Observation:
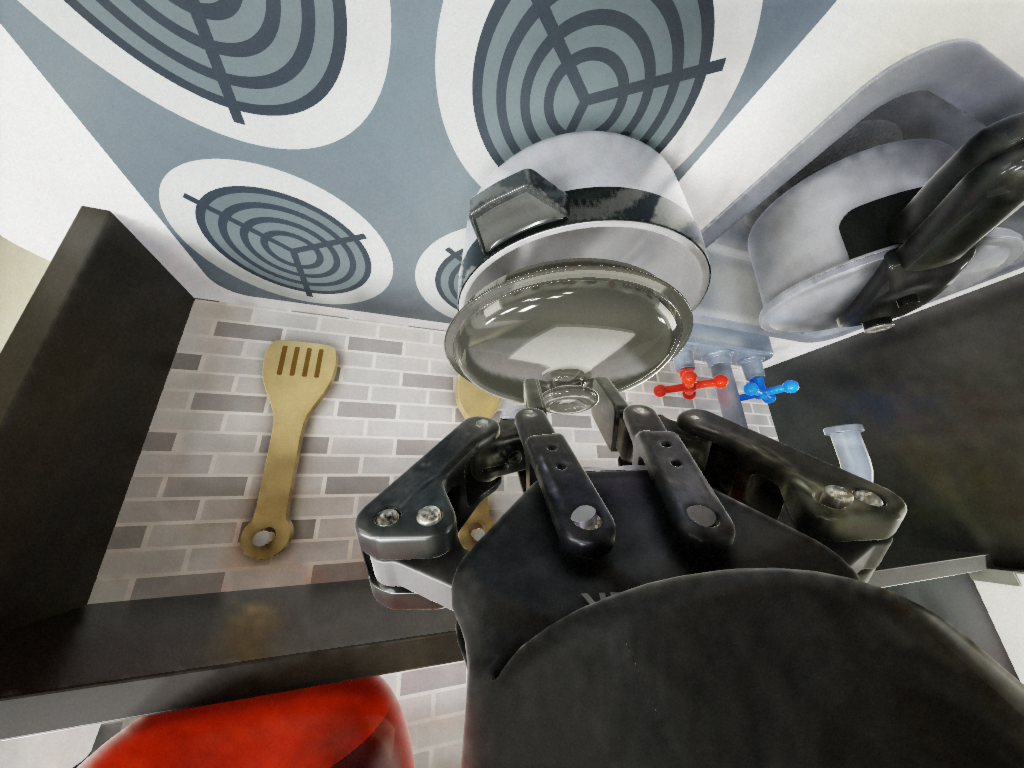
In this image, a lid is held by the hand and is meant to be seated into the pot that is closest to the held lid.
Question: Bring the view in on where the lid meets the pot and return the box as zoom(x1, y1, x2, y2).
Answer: zoom(340, 0, 880, 540)
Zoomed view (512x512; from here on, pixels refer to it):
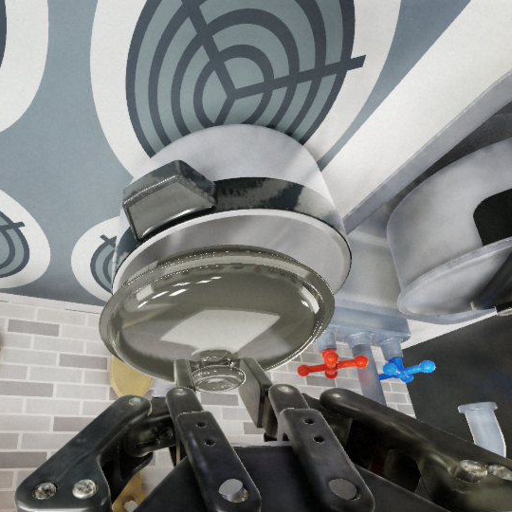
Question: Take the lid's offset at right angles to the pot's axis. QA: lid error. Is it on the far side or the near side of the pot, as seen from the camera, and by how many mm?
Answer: Far side, 5 mm
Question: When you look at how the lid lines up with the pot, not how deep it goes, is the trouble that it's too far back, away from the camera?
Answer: Yes
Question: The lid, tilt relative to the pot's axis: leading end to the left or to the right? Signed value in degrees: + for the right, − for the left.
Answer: -0.9
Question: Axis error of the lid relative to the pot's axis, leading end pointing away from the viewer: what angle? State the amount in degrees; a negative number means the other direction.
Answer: 5.3
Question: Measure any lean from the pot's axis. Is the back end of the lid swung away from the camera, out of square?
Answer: No
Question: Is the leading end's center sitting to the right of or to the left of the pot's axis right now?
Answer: left
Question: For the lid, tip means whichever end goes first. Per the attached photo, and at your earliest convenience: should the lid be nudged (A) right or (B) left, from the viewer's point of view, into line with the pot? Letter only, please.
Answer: A
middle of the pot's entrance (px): [224, 298]
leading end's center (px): [210, 320]
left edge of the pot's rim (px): [123, 311]
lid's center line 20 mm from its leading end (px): [213, 351]
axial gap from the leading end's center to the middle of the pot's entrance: 10 mm
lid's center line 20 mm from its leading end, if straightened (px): [212, 352]
